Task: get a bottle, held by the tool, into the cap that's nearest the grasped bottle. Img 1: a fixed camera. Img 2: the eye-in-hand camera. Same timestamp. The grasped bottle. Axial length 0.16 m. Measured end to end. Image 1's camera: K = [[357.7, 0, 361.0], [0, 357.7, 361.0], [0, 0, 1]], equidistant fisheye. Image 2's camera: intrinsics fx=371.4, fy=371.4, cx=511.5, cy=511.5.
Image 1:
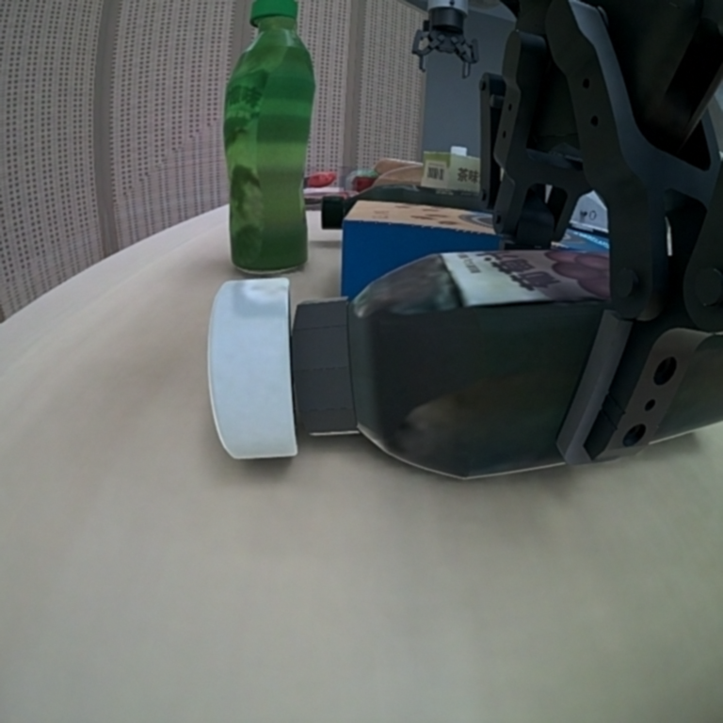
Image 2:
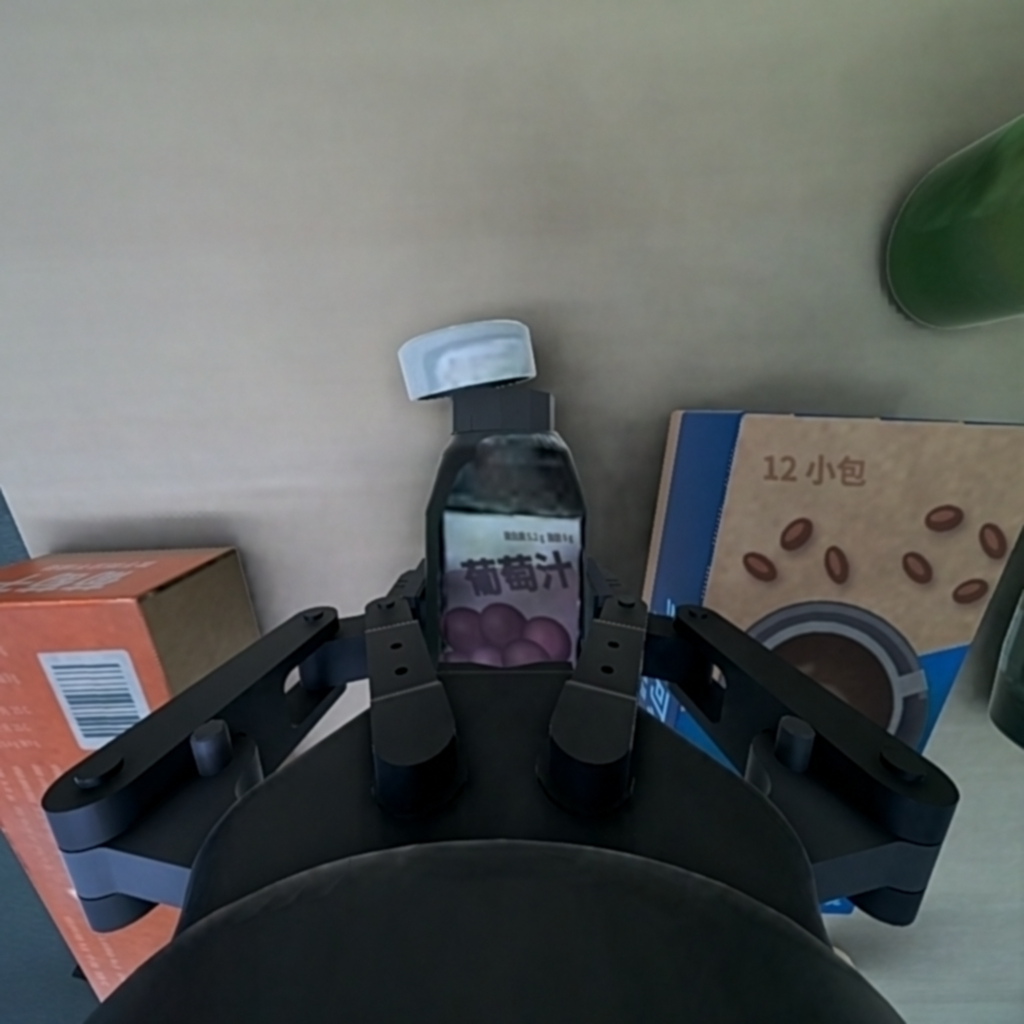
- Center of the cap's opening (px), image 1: (291, 366)
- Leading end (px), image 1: (308, 368)
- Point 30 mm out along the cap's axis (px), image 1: (409, 360)
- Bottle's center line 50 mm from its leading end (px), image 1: (489, 353)
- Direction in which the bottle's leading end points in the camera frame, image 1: [-0.99, 0.08, 0.05]
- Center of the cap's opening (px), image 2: (473, 388)
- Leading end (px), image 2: (502, 397)
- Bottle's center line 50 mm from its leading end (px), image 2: (503, 536)
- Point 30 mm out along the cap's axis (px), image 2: (491, 474)
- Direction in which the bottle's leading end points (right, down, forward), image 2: [-0.01, -0.99, -0.12]
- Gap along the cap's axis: 4.5 mm
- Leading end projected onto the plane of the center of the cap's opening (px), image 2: (499, 384)
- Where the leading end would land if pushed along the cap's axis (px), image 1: (292, 369)

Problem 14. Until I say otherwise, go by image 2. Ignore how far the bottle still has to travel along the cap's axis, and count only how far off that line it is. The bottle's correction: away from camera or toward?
Toward the camera.

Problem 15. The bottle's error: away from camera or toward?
Away from the camera.

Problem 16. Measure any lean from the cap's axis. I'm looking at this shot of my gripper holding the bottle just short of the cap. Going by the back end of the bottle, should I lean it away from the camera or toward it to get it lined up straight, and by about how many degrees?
Away from the camera, 8°

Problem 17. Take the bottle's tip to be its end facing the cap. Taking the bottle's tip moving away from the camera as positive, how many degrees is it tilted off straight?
8°

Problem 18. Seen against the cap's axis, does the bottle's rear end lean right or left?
Left

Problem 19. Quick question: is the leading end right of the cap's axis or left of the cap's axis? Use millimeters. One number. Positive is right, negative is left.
9.0

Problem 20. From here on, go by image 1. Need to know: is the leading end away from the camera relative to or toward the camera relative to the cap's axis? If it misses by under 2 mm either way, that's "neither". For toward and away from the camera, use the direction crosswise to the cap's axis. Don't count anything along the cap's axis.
Away
